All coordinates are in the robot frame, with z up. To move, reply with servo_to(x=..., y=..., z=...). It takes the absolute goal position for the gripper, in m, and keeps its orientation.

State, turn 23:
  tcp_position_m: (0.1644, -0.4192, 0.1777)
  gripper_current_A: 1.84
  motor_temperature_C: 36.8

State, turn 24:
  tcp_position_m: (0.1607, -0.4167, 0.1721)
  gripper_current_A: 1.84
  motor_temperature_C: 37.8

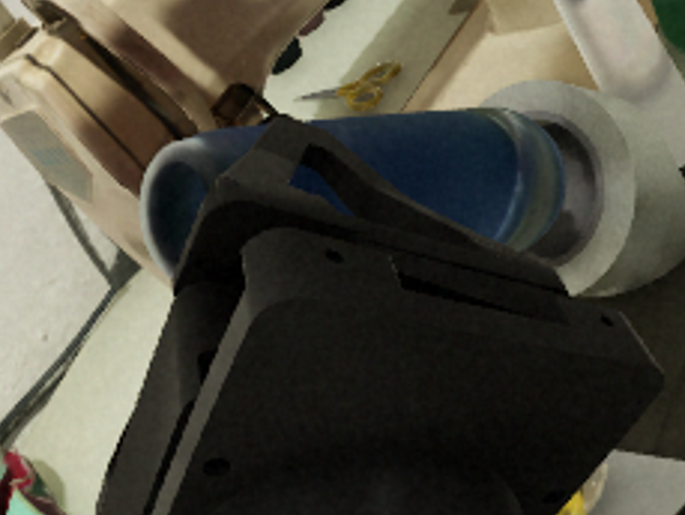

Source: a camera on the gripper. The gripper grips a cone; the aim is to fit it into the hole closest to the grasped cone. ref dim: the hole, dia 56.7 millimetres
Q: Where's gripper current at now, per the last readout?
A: 1.84 A
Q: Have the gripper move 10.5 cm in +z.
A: servo_to(x=0.1607, y=-0.4167, z=0.2771)
